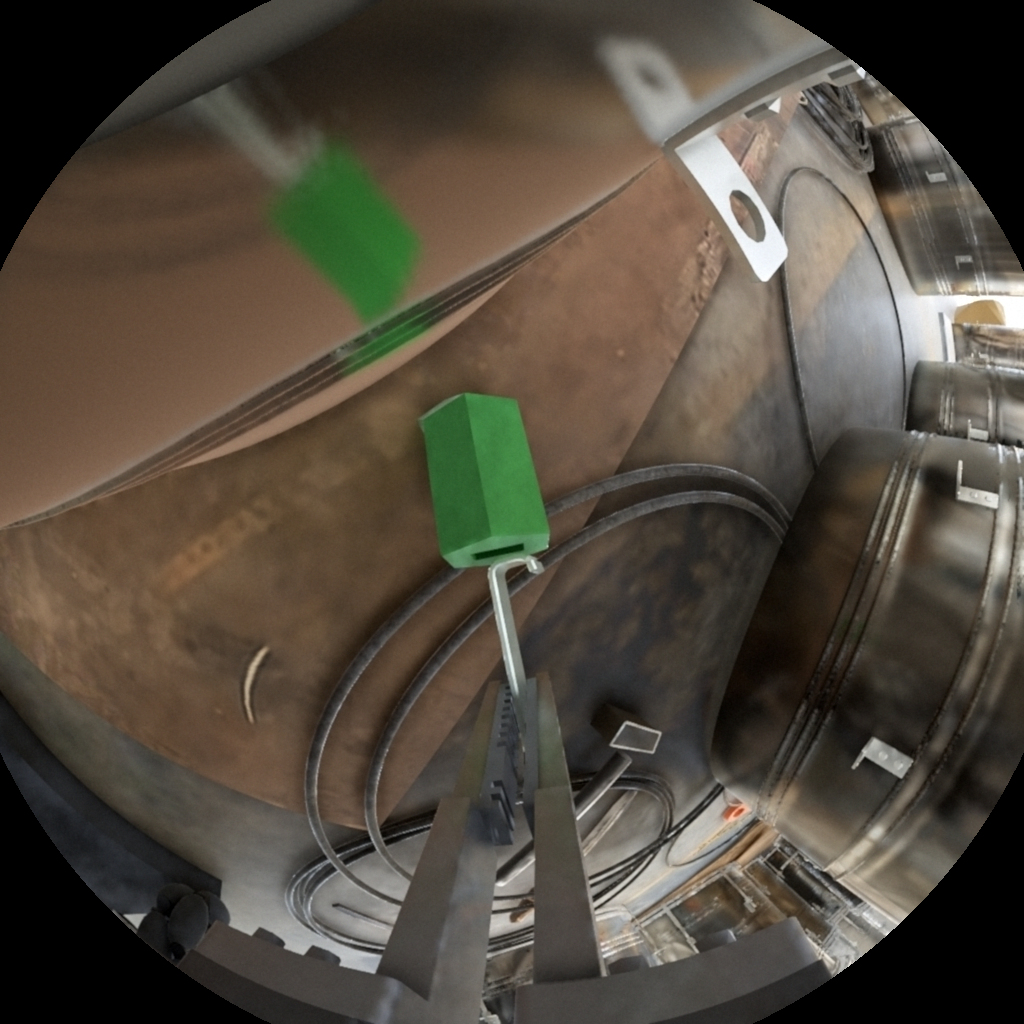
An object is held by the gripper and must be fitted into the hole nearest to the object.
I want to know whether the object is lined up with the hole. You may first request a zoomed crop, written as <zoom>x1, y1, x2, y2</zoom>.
<zoom>370, 520, 620, 770</zoom>
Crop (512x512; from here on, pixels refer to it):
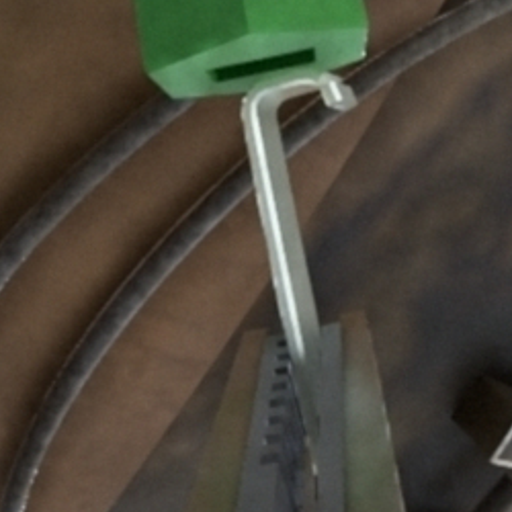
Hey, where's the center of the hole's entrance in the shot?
(262, 66)
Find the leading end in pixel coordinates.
(292, 76)
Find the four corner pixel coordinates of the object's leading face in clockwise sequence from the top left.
(243, 83), (321, 61), (340, 69), (267, 89)
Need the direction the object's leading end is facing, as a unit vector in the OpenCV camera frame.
[-0.19, -0.93, 0.32]
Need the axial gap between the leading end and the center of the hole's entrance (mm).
2.3 mm
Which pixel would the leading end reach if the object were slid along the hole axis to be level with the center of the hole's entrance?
(289, 61)
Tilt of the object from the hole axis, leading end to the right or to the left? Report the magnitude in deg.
0°
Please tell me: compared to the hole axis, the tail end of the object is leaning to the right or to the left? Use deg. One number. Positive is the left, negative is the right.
0
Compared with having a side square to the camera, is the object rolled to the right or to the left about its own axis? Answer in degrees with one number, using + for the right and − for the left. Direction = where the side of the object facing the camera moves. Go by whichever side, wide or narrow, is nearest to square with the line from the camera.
-20
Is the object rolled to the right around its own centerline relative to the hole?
No
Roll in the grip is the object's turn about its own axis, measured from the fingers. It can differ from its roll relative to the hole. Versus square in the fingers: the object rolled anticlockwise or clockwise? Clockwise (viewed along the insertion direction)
Anticlockwise
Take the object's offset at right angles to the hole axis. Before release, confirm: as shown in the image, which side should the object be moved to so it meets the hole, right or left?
Left
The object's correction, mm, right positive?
-4.1 mm
